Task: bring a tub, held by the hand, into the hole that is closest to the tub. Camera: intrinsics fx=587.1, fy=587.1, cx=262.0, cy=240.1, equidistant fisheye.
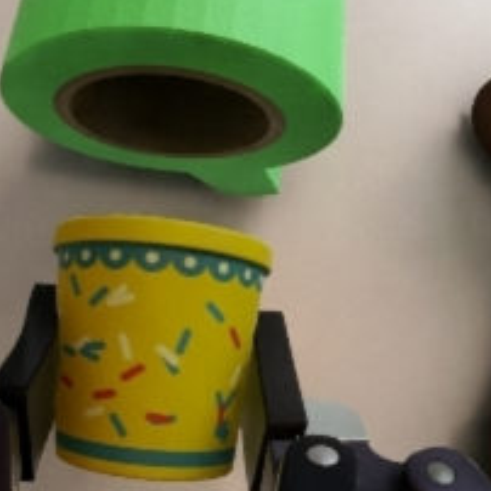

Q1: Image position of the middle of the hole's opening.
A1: (168, 119)
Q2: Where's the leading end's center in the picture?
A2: (163, 242)
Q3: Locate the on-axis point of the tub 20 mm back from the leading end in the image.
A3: (153, 335)
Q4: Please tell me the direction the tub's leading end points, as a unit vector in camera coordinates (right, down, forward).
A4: [0.08, -0.97, 0.21]
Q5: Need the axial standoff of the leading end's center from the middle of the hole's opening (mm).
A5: 30.9
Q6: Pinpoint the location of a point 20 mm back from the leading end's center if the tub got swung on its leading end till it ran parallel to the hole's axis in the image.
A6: (154, 336)
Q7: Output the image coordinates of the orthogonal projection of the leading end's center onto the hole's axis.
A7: (153, 247)
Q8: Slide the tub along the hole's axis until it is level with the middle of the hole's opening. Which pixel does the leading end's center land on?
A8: (178, 110)
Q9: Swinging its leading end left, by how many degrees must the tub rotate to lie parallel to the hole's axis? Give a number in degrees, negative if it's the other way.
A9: 0
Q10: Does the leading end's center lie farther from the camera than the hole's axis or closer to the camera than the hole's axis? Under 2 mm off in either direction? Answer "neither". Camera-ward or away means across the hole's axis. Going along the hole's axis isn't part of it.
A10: Closer
